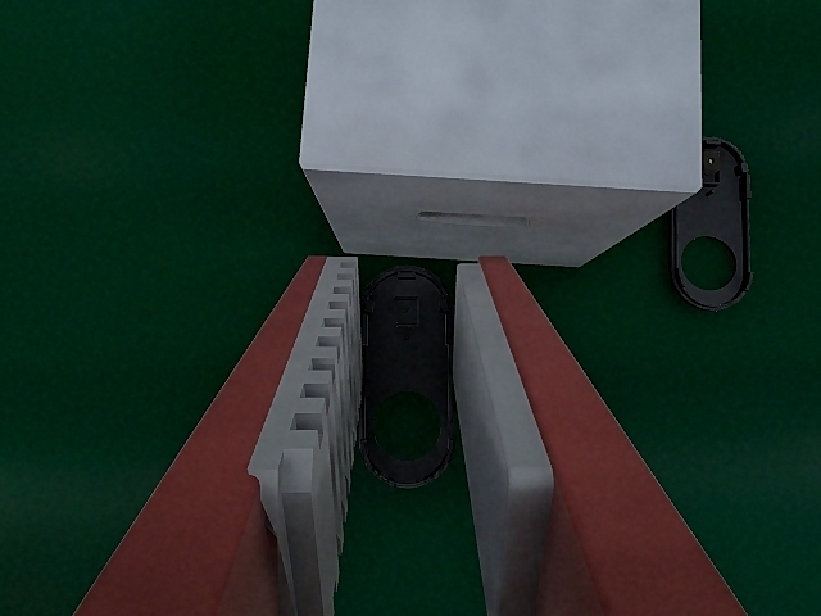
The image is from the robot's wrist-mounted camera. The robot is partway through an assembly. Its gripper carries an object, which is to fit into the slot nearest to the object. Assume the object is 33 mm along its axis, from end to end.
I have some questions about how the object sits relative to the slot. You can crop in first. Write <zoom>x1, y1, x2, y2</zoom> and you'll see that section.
<zoom>140, 140, 570, 570</zoom>
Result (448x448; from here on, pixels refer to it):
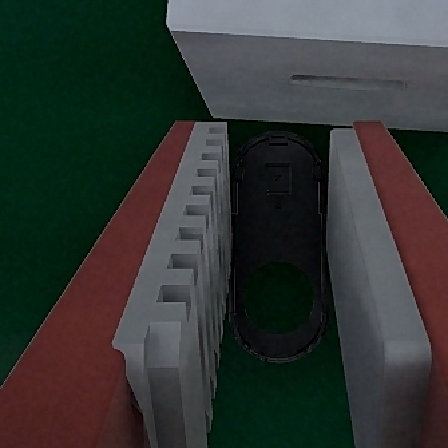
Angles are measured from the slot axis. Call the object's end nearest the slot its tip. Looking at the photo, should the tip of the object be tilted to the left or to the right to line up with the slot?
To the right.
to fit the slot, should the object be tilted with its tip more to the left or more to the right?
right
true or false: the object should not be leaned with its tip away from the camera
false
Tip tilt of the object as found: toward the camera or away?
As found, the tip is tilted 2° toward the camera.
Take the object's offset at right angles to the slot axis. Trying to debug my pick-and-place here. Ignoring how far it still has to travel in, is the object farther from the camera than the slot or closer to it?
Farther
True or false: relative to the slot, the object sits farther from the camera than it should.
True
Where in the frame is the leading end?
(278, 130)
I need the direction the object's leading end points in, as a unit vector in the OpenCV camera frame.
[0.00, -0.99, 0.10]
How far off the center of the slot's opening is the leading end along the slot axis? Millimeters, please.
5 mm
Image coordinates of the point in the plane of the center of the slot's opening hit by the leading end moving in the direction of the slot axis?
(280, 95)
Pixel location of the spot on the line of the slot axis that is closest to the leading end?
(345, 122)
